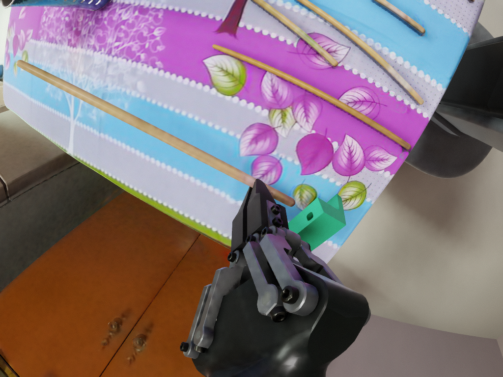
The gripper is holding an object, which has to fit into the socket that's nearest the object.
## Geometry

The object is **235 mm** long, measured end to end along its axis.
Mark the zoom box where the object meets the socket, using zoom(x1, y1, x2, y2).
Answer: zoom(260, 160, 360, 260)
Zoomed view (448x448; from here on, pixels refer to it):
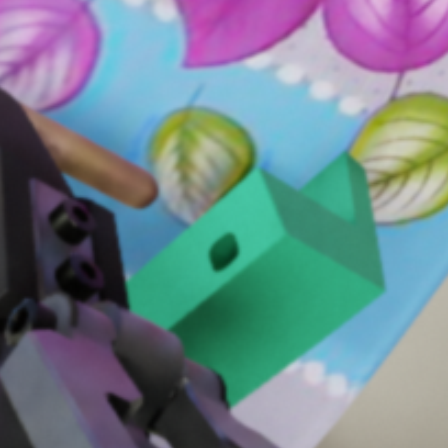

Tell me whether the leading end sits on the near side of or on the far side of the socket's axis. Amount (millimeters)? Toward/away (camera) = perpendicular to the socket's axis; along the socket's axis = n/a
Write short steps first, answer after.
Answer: Leading end at (151, 195), socket at (223, 252)
Gap along the axis ≈ 30.8 mm
Pushed straight in, it lands at (259, 254)
Its miss has a component of 32.7 px to the near side
Scale that way ≈ 3.37 px/mm
Offset = 32.7 / 3.37 = 9.7 mm
Answer: near side, 9.7 mm

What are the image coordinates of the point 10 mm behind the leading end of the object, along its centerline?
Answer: (111, 174)

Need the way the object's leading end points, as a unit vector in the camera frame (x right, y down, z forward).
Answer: [0.80, 0.41, 0.44]

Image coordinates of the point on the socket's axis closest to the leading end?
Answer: (116, 195)
